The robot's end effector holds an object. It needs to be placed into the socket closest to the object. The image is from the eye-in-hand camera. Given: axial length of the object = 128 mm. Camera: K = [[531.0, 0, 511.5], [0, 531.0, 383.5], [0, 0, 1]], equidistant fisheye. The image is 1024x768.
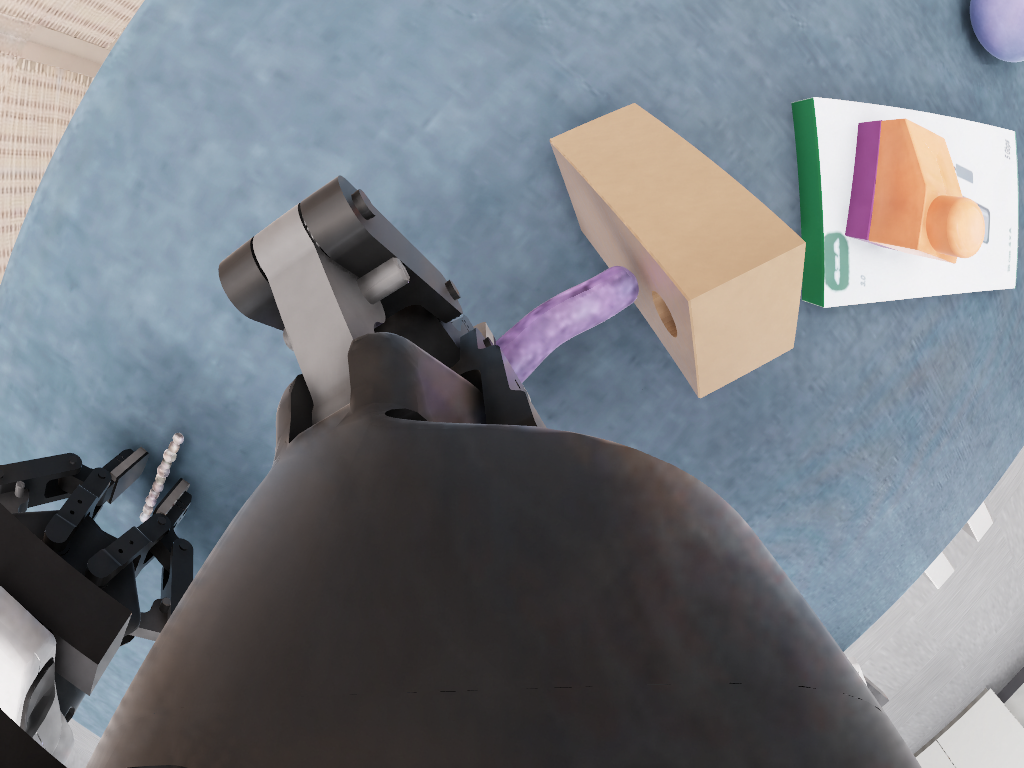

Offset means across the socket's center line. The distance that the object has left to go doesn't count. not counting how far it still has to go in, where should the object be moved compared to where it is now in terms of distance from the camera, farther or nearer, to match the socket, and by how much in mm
nearer, 7.0 mm
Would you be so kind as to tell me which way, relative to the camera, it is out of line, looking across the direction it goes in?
Away from the camera
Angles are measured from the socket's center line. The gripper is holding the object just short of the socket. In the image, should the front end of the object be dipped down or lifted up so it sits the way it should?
down
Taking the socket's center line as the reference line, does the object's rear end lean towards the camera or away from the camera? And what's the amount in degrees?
11° towards
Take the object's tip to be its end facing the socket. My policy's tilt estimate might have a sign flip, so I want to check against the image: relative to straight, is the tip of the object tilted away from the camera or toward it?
The tip is tilted away from the camera.
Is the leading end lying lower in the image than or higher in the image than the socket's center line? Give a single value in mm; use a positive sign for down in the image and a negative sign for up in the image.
-15.4
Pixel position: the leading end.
(634, 278)
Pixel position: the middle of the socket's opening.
(664, 314)
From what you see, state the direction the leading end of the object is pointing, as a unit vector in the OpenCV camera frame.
[0.86, -0.51, 0.09]
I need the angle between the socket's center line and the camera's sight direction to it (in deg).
77
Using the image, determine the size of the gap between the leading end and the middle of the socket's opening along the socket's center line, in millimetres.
2.5
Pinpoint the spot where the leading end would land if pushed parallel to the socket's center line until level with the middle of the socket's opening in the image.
(640, 275)
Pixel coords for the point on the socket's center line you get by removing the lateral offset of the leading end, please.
(658, 317)
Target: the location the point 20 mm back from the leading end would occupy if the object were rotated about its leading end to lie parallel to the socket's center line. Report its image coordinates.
(583, 303)
